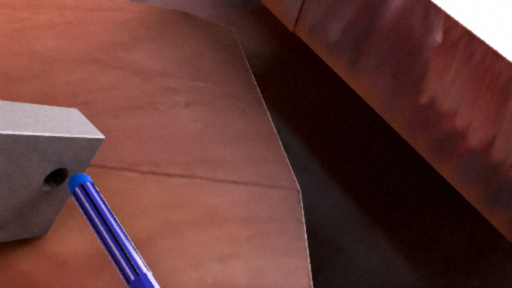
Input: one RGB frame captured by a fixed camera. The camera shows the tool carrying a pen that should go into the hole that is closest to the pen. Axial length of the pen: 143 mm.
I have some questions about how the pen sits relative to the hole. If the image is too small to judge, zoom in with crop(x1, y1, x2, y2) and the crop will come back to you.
crop(10, 90, 170, 250)
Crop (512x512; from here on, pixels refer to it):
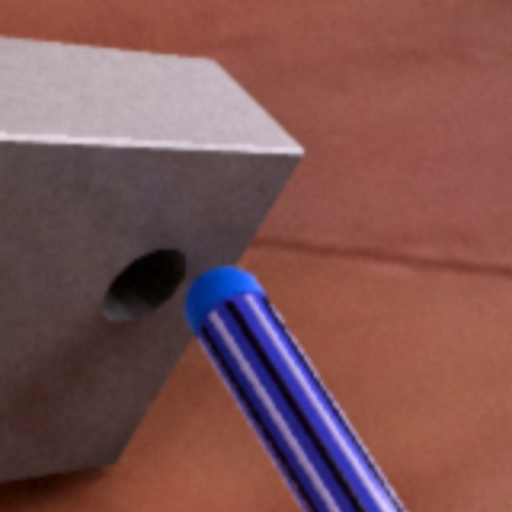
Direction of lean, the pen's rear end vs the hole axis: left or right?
Left
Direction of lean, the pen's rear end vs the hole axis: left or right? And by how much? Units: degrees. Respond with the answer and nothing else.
Left, 9°
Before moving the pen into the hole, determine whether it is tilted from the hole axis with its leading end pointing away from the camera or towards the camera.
Away
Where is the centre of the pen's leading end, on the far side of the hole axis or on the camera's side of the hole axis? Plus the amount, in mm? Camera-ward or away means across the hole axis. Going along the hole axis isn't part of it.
Far side, 1.7 mm
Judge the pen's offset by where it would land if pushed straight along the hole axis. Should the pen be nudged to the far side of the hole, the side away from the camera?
No
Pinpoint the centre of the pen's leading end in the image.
[212, 286]
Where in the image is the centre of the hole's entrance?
[145, 285]
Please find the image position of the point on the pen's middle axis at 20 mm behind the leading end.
[317, 452]
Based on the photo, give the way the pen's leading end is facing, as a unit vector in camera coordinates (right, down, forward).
[-0.59, -0.65, 0.48]
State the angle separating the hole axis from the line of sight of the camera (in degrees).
57°
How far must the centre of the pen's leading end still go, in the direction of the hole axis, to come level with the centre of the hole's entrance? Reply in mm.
3.5 mm
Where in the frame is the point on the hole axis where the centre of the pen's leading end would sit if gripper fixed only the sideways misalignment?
[168, 310]
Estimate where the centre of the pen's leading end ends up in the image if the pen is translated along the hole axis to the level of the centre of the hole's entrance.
[189, 262]
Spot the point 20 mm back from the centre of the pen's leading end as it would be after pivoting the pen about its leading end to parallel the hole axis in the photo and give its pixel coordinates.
[353, 437]
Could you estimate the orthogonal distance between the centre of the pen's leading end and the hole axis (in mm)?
4.4 mm
